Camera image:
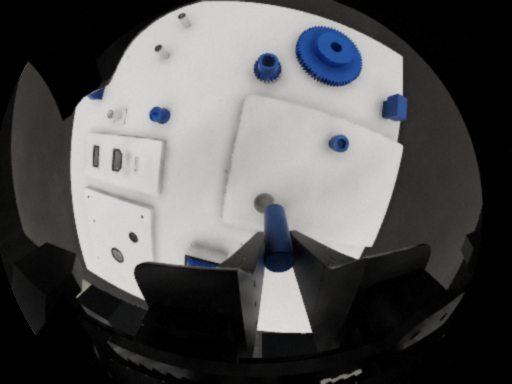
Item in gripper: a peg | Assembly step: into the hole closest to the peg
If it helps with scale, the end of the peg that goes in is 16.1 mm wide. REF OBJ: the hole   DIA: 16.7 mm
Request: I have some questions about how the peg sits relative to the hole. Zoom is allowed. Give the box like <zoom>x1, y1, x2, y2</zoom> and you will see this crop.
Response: <zoom>210, 150, 330, 270</zoom>
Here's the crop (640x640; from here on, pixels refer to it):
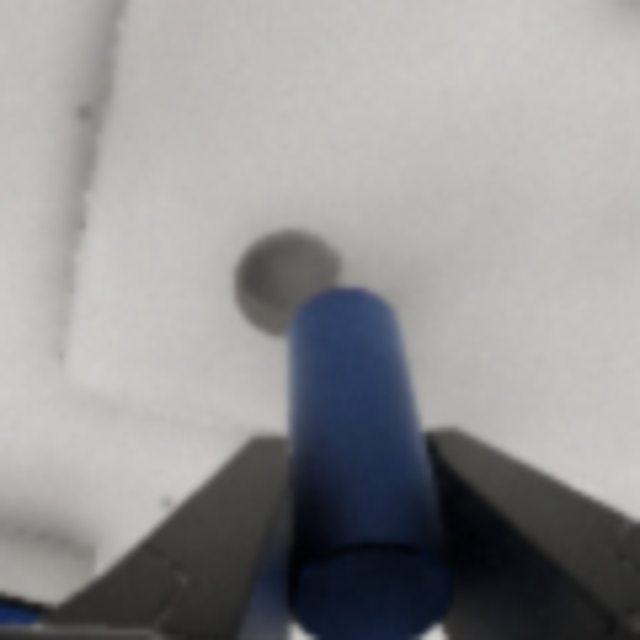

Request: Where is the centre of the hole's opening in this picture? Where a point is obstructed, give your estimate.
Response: (290,285)

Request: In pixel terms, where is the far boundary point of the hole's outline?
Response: (298,338)

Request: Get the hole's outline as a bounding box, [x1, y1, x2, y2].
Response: [233, 230, 346, 338]

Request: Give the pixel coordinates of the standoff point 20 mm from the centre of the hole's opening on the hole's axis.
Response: (293,331)

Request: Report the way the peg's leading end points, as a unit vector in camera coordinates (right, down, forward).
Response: [0.03, -0.42, 0.91]

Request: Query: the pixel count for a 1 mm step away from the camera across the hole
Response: 6.4

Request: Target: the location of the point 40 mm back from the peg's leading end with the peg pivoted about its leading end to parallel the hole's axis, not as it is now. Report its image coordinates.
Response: (373,474)

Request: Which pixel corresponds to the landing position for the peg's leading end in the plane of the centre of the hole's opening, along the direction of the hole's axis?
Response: (338,308)

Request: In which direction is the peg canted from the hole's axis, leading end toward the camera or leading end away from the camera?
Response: toward

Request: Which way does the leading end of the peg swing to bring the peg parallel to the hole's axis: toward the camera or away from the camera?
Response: away

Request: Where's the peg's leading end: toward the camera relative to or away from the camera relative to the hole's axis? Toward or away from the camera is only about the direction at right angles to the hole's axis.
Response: away

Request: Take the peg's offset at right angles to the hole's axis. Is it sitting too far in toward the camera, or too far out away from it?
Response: Too far out away from it

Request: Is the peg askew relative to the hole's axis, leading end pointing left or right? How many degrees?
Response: right, 2°

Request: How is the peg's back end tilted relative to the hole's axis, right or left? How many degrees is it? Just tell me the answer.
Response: left, 2°
